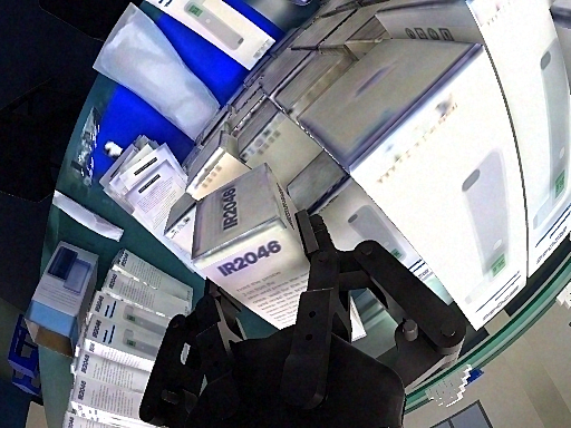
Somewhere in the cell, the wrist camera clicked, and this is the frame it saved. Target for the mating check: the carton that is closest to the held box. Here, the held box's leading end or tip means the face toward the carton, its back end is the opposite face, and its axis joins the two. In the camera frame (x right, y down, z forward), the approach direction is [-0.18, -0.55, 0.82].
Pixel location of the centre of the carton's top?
[282, 224]
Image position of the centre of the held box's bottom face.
[293, 260]
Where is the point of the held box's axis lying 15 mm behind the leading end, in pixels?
[297, 276]
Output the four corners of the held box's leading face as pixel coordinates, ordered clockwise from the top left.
[195, 200], [265, 160], [350, 294], [308, 312]
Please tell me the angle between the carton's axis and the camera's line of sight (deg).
37°
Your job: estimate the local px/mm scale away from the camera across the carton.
0.9
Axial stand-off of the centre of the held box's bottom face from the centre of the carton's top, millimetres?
45.2 mm
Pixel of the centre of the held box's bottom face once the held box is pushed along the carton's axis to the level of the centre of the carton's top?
[282, 226]
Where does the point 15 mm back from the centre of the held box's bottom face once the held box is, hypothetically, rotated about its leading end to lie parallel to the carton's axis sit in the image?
[297, 275]
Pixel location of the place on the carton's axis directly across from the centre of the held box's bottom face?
[292, 258]
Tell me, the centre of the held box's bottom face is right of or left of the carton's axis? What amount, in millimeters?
Right, 0.1 mm
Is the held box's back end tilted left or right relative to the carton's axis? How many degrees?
Left, 1°
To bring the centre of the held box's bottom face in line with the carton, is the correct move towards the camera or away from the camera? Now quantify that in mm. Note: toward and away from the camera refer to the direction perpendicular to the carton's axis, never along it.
Towards, 2.5 mm
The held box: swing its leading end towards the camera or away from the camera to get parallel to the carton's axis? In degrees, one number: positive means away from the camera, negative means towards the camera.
6
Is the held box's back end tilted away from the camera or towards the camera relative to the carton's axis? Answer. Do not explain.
Away
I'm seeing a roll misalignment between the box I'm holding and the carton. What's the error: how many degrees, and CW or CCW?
19° CW
